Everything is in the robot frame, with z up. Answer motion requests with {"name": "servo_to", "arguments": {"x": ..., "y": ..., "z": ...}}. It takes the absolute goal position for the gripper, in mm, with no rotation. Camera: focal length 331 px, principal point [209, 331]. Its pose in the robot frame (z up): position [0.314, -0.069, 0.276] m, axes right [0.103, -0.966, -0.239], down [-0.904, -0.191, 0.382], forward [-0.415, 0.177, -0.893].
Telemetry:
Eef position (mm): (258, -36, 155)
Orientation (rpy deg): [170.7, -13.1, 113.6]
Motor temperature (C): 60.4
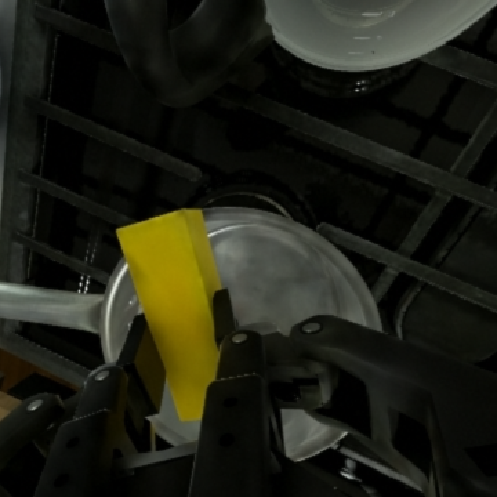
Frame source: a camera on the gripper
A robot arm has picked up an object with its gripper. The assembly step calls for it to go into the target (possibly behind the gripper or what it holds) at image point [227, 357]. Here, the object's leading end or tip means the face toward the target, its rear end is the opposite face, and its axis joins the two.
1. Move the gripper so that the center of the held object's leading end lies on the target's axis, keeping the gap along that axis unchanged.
{"name": "servo_to", "arguments": {"x": 223, "y": -49, "z": 155}}
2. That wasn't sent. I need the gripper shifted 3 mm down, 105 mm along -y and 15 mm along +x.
{"name": "servo_to", "arguments": {"x": 273, "y": -141, "z": 152}}
